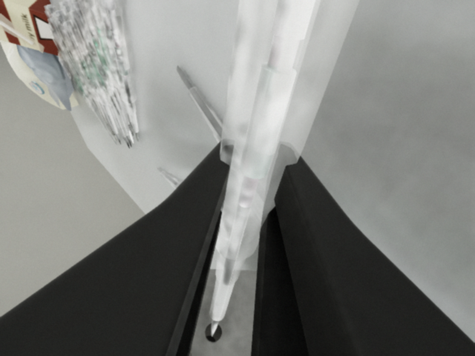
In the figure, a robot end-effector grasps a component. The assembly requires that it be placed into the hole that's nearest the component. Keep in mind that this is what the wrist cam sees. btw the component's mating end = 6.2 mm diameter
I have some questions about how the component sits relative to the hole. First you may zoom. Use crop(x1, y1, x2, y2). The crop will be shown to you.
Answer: crop(160, 256, 260, 356)
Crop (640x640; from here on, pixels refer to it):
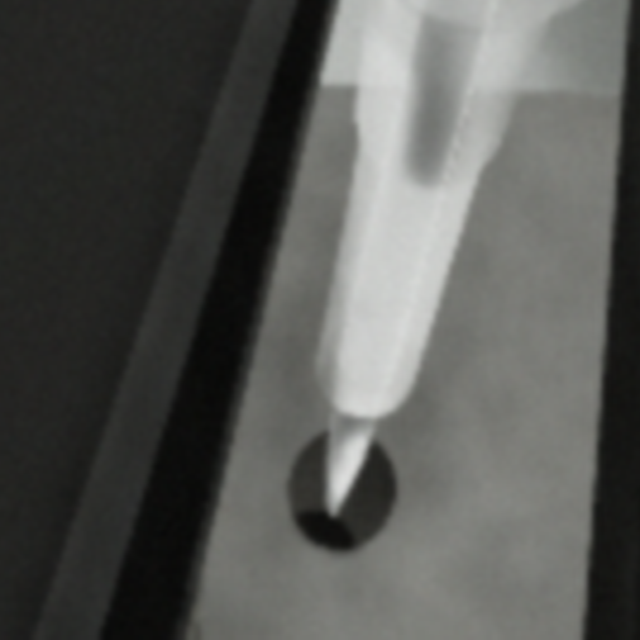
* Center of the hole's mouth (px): (342, 488)
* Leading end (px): (336, 482)
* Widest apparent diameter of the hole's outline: 123 px
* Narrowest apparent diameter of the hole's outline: 108 px
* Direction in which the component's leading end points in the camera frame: [-0.16, 0.76, 0.62]
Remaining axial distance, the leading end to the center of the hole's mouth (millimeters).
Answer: Hard to tell when looking along the axis: probably 0 to 10 mm. A look from the side would settle it.
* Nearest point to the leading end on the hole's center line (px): (344, 483)
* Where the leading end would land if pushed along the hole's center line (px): (334, 488)
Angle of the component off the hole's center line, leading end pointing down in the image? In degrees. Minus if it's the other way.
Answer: 13
